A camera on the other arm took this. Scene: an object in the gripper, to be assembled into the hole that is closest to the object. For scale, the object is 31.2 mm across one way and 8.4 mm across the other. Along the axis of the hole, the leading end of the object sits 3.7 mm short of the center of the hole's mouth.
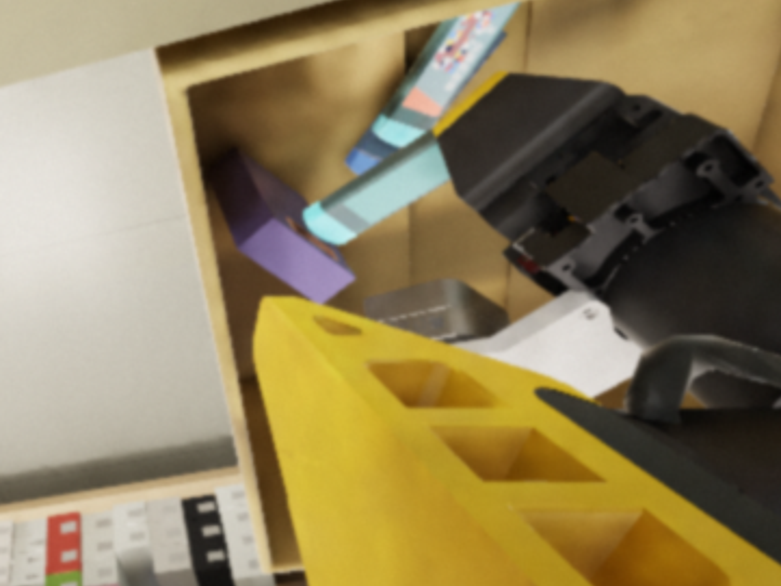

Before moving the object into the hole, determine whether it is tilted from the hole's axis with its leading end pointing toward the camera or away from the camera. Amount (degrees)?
away, 8 degrees
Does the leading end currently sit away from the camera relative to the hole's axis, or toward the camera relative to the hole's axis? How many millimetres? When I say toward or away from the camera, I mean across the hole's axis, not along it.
Unclear from this view: probably between 15.0 mm toward and 7.0 mm away. A closer look or another angle would help.
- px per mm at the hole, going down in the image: 2.0
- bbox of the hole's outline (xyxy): [290, 219, 335, 258]
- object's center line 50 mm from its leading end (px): (396, 182)
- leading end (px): (315, 232)
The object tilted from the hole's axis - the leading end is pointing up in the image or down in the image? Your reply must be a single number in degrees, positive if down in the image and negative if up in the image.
-7
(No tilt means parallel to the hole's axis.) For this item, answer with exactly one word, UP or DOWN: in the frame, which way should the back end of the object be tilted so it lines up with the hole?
UP
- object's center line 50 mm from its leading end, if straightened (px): (388, 172)
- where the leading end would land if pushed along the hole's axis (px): (310, 236)
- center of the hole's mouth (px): (312, 239)
